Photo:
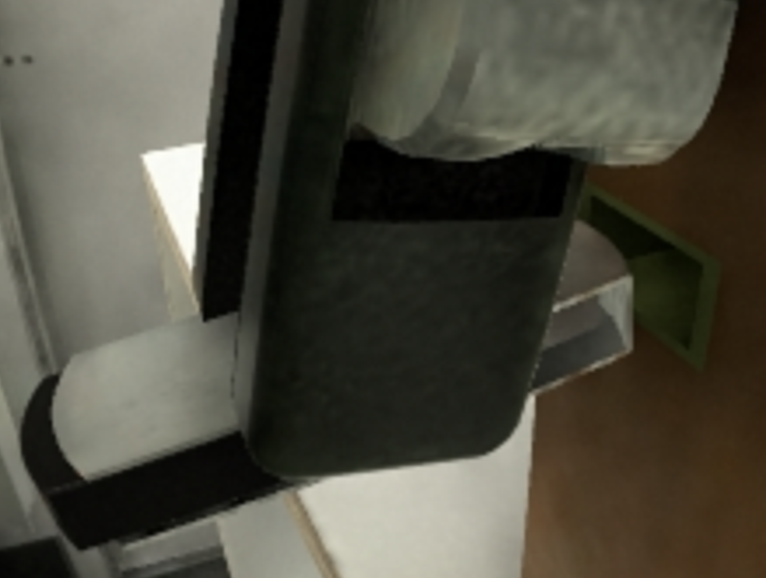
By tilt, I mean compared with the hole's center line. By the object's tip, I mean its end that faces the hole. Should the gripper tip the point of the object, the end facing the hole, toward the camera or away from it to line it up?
Away from it
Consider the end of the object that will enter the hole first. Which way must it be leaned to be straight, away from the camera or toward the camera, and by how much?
Away from the camera, 4°
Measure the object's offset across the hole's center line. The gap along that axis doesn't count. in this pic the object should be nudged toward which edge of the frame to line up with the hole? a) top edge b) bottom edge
b
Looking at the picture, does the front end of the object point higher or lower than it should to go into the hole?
higher
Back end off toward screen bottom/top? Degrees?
Toward screen bottom, 6°
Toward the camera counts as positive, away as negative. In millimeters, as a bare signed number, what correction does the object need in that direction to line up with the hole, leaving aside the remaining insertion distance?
-1
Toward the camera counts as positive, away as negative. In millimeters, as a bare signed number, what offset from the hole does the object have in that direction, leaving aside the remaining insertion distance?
1
